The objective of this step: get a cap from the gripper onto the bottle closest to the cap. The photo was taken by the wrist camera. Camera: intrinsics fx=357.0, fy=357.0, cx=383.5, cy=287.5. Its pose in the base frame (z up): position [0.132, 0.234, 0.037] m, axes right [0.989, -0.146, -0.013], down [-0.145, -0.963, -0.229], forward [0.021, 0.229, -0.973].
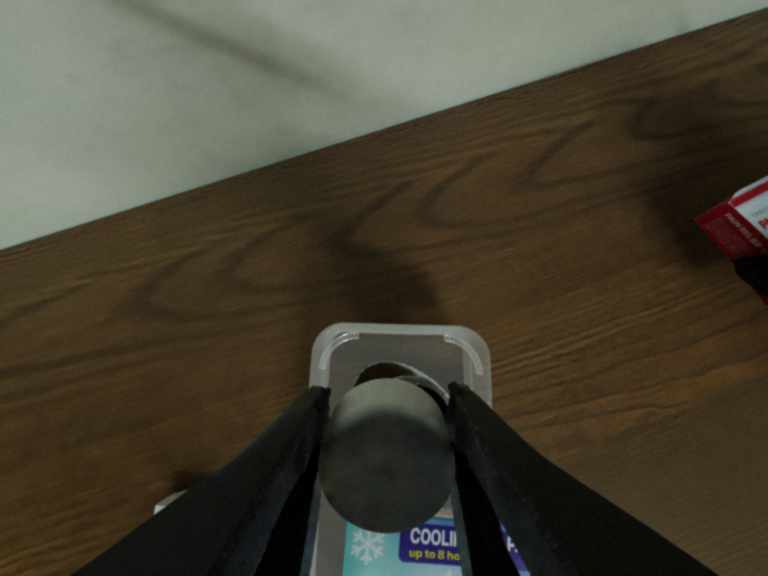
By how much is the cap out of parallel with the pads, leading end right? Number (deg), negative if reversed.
1
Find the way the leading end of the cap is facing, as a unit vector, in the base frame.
[0.05, 0.34, -0.94]
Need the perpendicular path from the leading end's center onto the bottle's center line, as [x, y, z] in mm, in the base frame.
[7.8, -1.5, 0.0]
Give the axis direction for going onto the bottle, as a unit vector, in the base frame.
[0.00, 0.00, -1.00]
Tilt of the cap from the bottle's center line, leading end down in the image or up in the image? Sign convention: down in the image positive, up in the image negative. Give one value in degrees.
-20
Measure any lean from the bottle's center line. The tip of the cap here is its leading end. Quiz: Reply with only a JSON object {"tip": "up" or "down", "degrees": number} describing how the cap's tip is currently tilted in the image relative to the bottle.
{"tip": "up", "degrees": 20}
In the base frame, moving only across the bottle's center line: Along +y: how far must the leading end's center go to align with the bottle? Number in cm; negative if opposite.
-0.15
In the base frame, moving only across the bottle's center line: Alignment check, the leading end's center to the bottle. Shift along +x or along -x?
+x
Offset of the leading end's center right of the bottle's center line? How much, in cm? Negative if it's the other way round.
-0.79
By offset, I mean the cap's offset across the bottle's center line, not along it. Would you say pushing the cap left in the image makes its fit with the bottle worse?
Yes
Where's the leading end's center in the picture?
(387, 435)
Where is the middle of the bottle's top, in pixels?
(412, 425)
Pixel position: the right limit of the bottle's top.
(453, 425)
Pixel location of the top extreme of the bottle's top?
(412, 383)
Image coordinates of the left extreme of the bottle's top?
(372, 424)
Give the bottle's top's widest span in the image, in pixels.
86 px
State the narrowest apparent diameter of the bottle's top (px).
80 px
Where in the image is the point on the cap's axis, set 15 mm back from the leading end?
(386, 472)
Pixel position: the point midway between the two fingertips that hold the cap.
(386, 403)
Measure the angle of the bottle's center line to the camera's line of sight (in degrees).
9 degrees
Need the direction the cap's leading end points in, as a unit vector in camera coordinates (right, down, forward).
[0.02, -0.12, 0.99]
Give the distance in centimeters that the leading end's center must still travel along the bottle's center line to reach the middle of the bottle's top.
Unclear when looking along the axis: roughly 1.70 to 3.00 cm. A side view would help.
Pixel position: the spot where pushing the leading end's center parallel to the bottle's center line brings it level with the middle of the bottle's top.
(387, 423)
